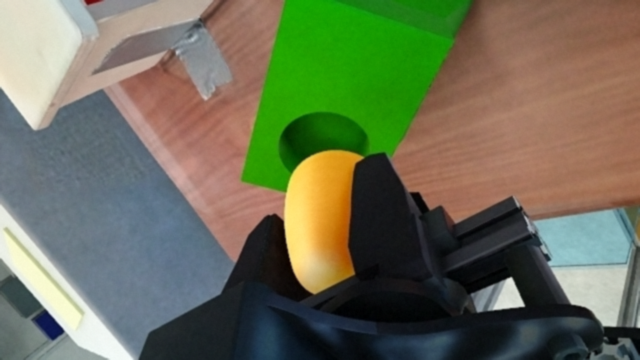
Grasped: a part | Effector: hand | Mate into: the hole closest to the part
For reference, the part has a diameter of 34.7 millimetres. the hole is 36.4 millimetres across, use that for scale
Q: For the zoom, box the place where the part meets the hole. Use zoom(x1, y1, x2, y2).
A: zoom(160, 20, 470, 330)
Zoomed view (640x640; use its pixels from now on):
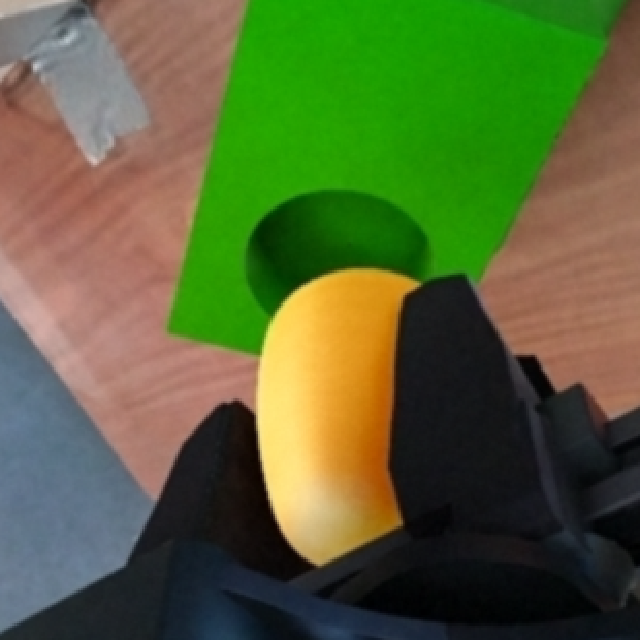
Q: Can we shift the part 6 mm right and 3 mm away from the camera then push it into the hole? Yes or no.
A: No. That move goes the wrong way. Swing the part's tail end 5° right and 12° away from the camera, pivoting on its leading end. Shift the part 6 mm left and 3 mm away from the camera. Then guide it straight in.
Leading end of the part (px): [368, 361]
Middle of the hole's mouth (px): [339, 270]
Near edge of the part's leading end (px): [375, 266]
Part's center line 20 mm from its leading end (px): [357, 431]
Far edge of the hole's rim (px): [337, 341]
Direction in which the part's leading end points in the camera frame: [0.12, -0.48, 0.87]
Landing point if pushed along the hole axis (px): [370, 260]
